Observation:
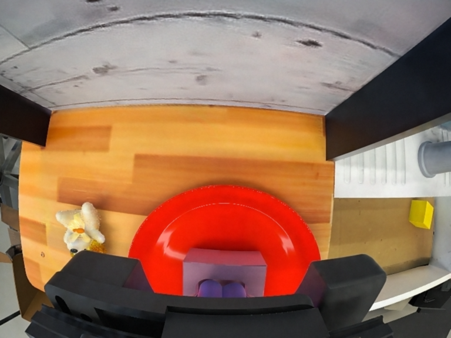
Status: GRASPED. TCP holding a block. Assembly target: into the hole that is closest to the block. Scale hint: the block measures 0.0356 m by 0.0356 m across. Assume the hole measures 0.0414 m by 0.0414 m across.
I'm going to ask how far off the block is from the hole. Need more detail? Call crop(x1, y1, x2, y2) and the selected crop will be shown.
crop(180, 238, 280, 338)
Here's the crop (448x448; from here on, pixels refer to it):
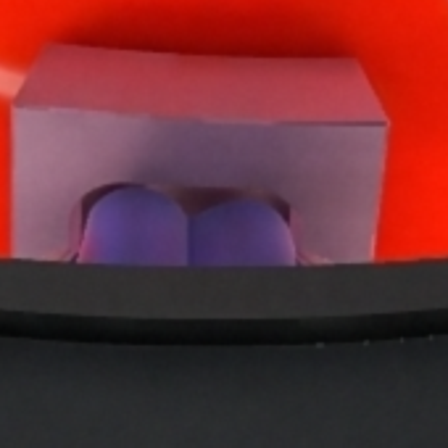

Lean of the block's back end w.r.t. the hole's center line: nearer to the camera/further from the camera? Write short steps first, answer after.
If it were straight, the block would be seen about 32° from end-on
It's seen about 26° from end-on
Its back end leans 32 - 26 = 6° nearer to the camera, so its leading end points further from the camera
Answer: nearer

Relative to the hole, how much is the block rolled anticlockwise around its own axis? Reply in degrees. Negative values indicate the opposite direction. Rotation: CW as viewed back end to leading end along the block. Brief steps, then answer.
Across its leading end, its midline runs from (81, 267) to (281, 291)
Matched to the hole, that would run from (81, 274) to (282, 283)
So it's rolled about 5° clockwise
Answer: -5

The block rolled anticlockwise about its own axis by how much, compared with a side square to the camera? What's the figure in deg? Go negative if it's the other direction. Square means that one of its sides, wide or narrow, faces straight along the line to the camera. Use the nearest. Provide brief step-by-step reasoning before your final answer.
Across its leading end, its midline runs from (81, 267) to (281, 291)
Square to the camera, that would run from (81, 279) to (282, 279)
So it's rolled about 8° clockwise
Answer: -8

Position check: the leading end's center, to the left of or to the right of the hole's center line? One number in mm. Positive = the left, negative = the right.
0.1

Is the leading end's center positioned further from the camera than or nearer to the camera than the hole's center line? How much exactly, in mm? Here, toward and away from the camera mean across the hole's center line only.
nearer, 2.1 mm

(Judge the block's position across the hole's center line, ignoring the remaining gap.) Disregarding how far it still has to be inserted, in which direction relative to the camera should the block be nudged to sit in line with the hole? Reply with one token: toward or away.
away
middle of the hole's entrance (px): (182, 283)
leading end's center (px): (182, 281)
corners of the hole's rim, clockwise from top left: (69, 177), (307, 189), (287, 372), (67, 361)
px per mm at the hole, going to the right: 5.6
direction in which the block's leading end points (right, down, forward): [-0.02, 0.17, 0.99]
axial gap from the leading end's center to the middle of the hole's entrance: 2.8 mm
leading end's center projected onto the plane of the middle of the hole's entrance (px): (182, 273)
